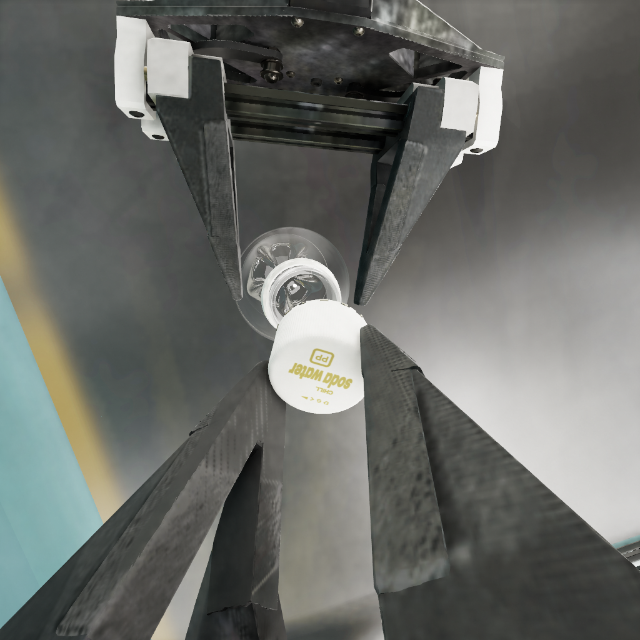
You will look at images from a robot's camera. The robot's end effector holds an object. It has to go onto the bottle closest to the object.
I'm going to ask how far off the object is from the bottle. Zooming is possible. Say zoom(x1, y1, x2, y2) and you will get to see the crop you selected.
zoom(240, 240, 420, 420)
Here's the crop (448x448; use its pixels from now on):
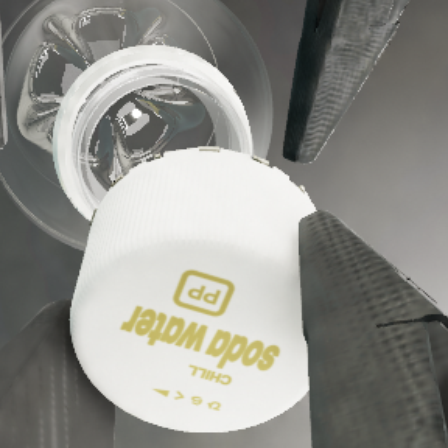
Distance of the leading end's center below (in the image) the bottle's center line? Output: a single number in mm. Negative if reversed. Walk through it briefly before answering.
Leading end at (208, 249), bottle at (165, 161)
Gap along the axis ≈ 13.6 mm
Pushed straight on, it lands at (194, 228)
Its miss has a component of 67.3 px toward the bottom of the picture
Scale that way ≈ 7.01 px/mm
Offset = 67.3 / 7.01 = 9.6 mm
Answer: 9.6
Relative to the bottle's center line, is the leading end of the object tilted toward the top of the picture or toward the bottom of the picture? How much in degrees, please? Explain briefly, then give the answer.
Leading end at (208, 249)
10 mm back along its center line: (203, 298)
If it were straight, that would be at (219, 267)
The difference has a component of 32.8 px toward the bottom of the picture
At about 8.19 px/mm, that's 32.8 / 8.19 = 4.0 mm
Its back end leans asin(4.0 / 10) = 24° that way, so its leading end points toward the top of the picture
Answer: up, 24°
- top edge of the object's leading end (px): (204, 144)
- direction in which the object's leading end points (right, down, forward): [0.07, -0.54, 0.84]
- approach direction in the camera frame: [-0.13, -0.16, 0.98]
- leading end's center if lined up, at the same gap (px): (175, 175)
